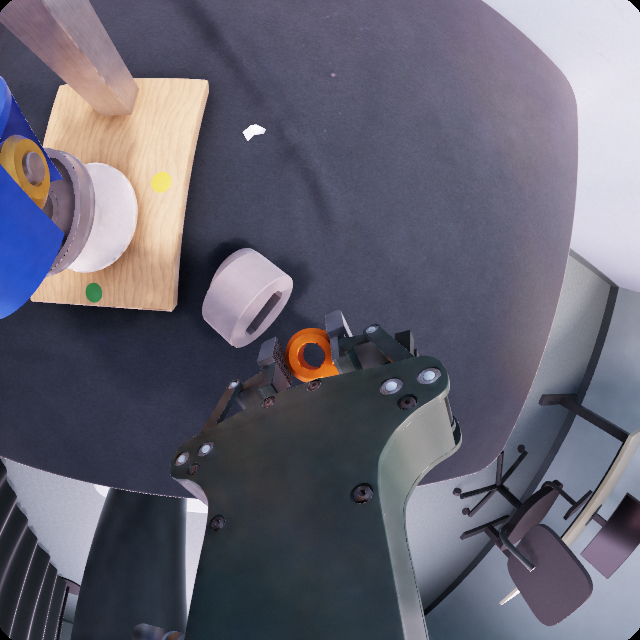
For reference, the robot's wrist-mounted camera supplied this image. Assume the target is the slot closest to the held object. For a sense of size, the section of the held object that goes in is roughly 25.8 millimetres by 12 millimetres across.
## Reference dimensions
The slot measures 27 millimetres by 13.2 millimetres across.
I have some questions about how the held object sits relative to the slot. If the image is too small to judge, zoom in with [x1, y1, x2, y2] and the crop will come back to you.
[230, 260, 400, 430]
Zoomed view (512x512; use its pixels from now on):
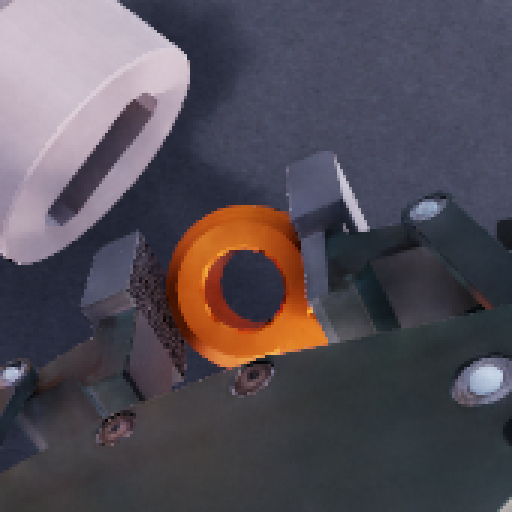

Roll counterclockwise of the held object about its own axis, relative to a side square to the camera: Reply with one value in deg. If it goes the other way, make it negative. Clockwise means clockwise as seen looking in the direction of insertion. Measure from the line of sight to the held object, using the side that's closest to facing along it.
11

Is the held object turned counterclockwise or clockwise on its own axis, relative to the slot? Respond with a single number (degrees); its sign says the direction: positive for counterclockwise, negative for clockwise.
3

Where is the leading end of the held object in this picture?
[188, 236]

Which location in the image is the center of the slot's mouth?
[101, 161]

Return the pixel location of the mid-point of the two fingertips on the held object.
[235, 252]

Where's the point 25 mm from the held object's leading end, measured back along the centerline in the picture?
[310, 333]

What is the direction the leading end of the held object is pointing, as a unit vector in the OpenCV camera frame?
[-0.78, -0.60, 0.16]

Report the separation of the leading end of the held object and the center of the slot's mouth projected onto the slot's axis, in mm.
19.0 mm

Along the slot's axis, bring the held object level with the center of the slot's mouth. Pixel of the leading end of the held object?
[102, 164]

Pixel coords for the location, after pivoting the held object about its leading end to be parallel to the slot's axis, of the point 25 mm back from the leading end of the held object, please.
[308, 335]
